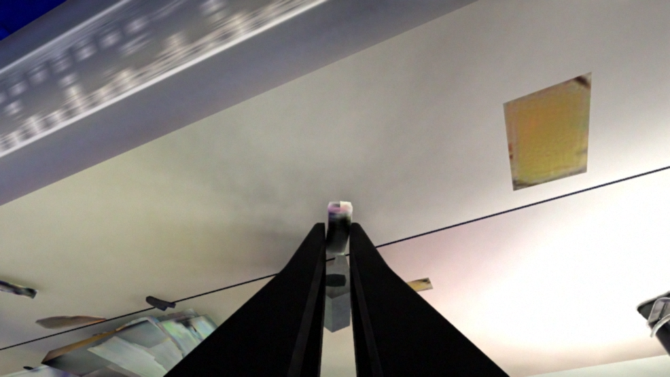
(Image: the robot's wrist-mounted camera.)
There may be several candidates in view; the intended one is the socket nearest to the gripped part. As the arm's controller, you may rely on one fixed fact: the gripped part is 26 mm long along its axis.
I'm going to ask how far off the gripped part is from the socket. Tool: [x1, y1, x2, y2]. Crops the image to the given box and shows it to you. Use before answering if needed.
[250, 170, 400, 320]
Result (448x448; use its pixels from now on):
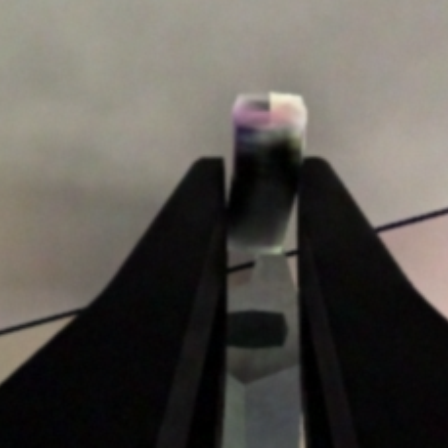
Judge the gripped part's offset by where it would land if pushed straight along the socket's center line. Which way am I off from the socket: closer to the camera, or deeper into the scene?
Deeper into the scene.
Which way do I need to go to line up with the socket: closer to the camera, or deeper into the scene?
Closer to the camera.
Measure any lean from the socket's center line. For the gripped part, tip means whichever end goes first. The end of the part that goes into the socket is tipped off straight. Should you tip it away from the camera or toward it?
toward
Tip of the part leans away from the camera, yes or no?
Yes
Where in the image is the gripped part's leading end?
(254, 237)
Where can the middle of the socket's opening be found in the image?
(252, 329)
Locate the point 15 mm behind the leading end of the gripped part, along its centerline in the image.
(262, 169)
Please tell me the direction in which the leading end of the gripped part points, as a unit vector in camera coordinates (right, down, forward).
[-0.06, 0.63, 0.77]
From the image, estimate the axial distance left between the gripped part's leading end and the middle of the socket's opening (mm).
8.9
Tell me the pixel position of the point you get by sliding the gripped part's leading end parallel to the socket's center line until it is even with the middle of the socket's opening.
(254, 281)
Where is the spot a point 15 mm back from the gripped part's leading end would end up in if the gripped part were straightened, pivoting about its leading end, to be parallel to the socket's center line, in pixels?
(254, 152)
